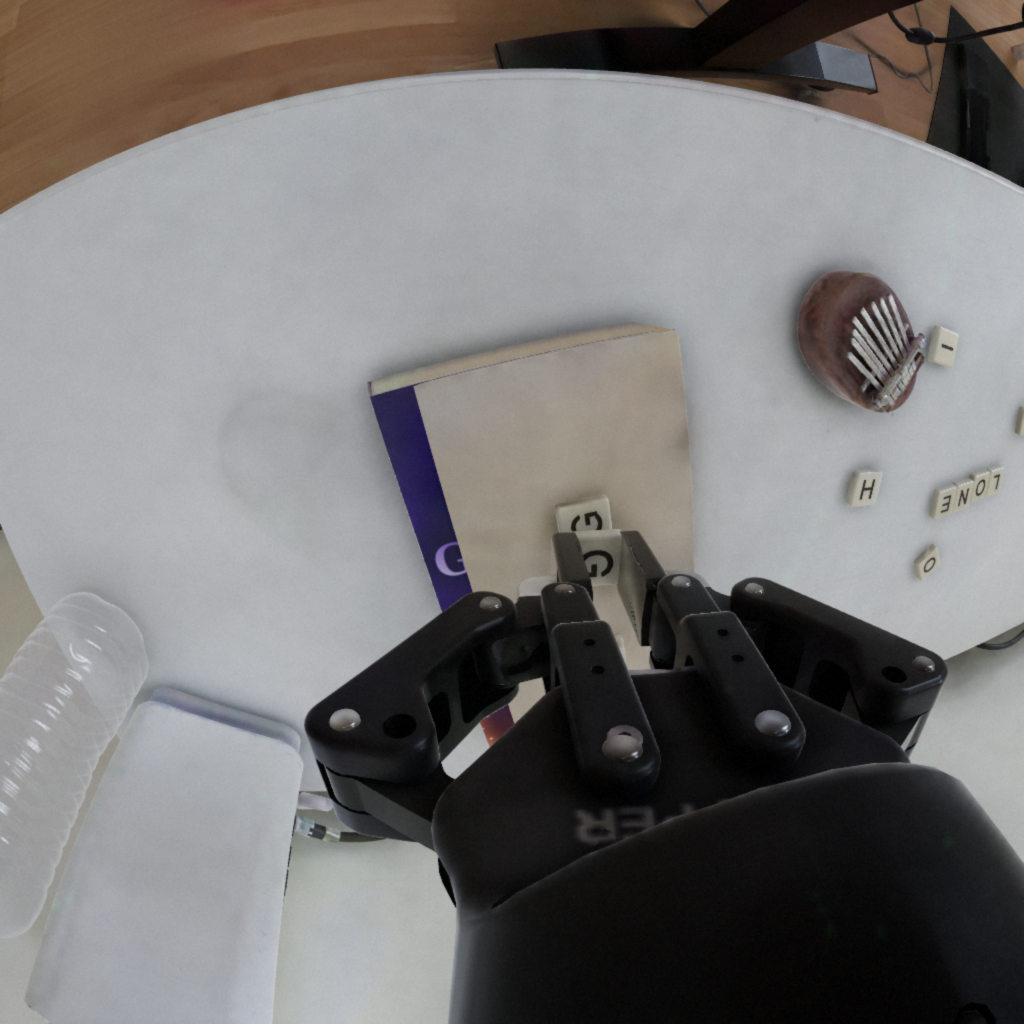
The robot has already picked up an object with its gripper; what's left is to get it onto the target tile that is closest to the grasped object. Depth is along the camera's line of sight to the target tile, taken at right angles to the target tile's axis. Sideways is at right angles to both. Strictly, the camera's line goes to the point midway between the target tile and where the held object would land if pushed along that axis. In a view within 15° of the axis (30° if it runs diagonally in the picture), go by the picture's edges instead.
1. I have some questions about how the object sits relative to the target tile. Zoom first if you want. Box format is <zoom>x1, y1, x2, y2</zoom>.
<zoom>520, 470, 670, 620</zoom>
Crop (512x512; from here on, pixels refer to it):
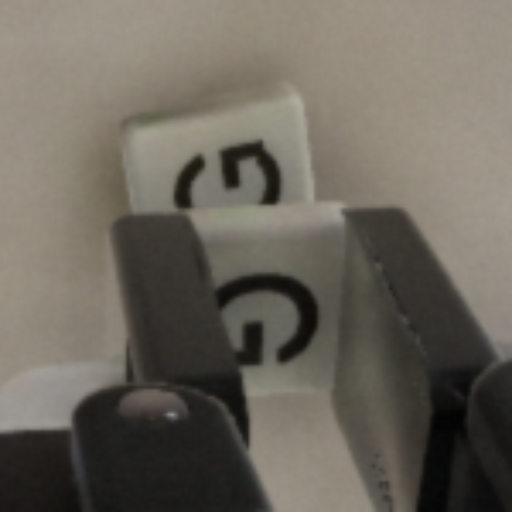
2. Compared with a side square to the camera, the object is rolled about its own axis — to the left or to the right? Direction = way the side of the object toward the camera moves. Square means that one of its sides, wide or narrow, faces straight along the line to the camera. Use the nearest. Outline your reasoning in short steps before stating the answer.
Across its leading end, its midline runs from (152, 295) to (344, 283)
Square to the camera, that would run from (155, 318) to (342, 261)
So it's rolled about 16° to the right
So: right
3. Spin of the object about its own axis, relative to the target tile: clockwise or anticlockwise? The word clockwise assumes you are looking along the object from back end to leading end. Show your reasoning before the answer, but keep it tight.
Across its leading end, its midline runs from (152, 295) to (344, 283)
Matched to the target tile, that would run from (153, 307) to (344, 271)
So it's rolled about 8° clockwise
So: clockwise
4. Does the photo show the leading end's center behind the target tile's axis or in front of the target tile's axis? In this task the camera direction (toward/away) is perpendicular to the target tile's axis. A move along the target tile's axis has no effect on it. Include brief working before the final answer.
Leading end at (249, 289), target tile at (226, 194)
Gap along the axis ≈ 14.7 mm
Pushed straight on, it lands at (215, 218)
Its miss has a component of 16.8 px away from the viewer
Scale that way ≈ 8.09 px/mm
Offset = 16.8 / 8.09 = 2.1 mm
So: behind
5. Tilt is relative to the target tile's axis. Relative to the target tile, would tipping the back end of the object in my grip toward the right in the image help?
Yes
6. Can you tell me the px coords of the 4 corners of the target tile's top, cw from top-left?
(122, 134), (304, 92), (323, 251), (149, 292)
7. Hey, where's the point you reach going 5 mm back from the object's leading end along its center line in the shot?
(257, 316)
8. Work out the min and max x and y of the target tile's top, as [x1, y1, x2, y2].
[122, 92, 323, 292]
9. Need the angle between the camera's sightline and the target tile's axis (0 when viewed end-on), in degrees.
31°
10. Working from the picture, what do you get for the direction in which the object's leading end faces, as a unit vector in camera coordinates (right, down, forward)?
[-0.02, -0.45, 0.89]
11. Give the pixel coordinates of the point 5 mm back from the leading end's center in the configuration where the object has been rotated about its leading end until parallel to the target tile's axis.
(261, 316)
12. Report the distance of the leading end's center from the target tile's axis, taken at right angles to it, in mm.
3.0 mm
